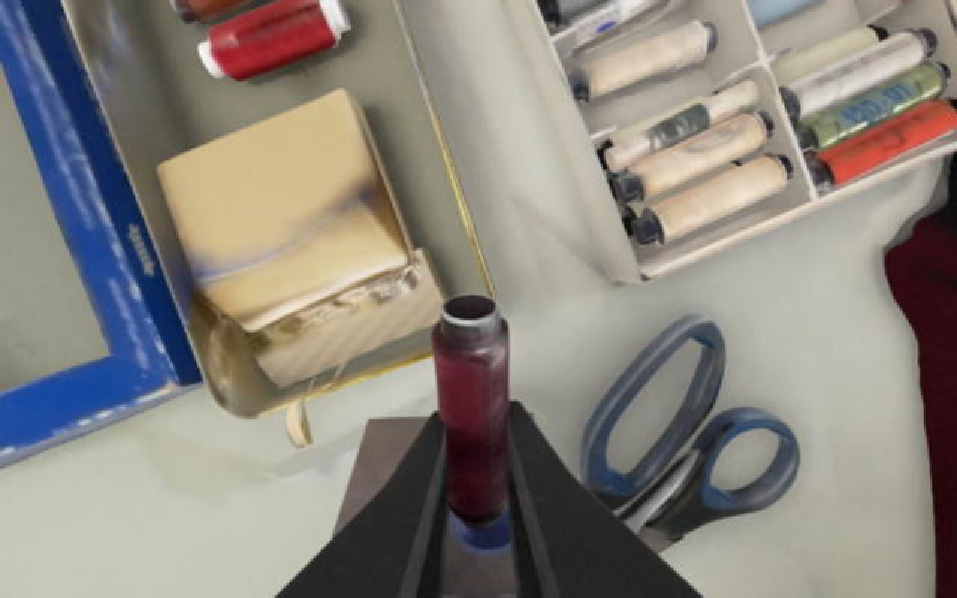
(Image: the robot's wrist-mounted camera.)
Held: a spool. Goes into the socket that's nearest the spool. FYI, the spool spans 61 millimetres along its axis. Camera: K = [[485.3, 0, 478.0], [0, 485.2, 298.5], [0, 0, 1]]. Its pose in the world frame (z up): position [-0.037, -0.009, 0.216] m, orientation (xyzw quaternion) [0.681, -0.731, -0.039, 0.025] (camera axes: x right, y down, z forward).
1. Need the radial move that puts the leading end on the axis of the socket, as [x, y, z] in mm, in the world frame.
[0.8, -2.1, -2.5]
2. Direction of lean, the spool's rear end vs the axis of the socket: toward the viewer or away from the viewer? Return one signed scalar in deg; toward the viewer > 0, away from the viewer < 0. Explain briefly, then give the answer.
Leading end at (479, 510)
50 mm back along its center line: (471, 350)
If it were straight, that would be at (469, 342)
The difference has a component of 7.9 px toward the viewer
At about 2.39 px/mm, that's 7.9 / 2.39 = 3.3 mm
Its rear end leans asin(3.3 / 50) = 4° that way, so its leading end points away from the viewer
Answer: 4
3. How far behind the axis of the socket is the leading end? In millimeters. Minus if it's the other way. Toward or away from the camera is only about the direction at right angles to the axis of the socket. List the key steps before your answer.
Leading end at (479, 510), socket at (488, 520)
Gap along the axis ≈ 7.0 mm
Pushed straight in, it lands at (480, 529)
Its miss has a component of 8.2 px toward the viewer
Scale that way ≈ 3.15 px/mm
Offset = 8.2 / 3.15 = 2.6 mm
Answer: -2.6
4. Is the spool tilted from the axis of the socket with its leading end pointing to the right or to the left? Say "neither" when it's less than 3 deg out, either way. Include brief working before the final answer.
Leading end at (479, 510)
50 mm back along its center line: (471, 350)
If it were straight, that would be at (469, 342)
The difference has a component of 2.0 px to the right
At about 4.71 px/mm, that's 2.0 / 4.71 = 0.4 mm
Its rear end leans asin(0.4 / 50) = 0° that way
Answer: neither
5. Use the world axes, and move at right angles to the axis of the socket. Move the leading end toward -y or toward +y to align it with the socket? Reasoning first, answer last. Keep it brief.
Move to the right ≈ 2.2 mm, along [-0.02, -1.00, -0.03]
Move away from the viewer ≈ 2.6 mm, along [0.34, 0.02, -0.94]
y: 2.2 × -1.0 + 2.6 × 0.02 = -2.1 mm
Answer: -y
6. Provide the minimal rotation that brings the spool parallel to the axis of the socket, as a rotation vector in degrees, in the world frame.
[0, 4, 1]
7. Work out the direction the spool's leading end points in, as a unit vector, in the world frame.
[-0.92, 0.04, -0.40]
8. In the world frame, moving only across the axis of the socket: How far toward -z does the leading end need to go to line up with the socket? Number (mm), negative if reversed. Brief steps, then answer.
Move to the right ≈ 2.2 mm, along [-0.02, -1.00, -0.03]
Move away from the viewer ≈ 2.6 mm, along [0.34, 0.02, -0.94]
z: 2.2 × -0.03 + 2.6 × -0.94 = -2.5 mm
Answer: 2.5
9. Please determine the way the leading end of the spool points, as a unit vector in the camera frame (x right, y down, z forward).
[0.03, 0.88, 0.48]
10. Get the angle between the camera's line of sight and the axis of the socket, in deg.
41 deg
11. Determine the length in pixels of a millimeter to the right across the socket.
3.7
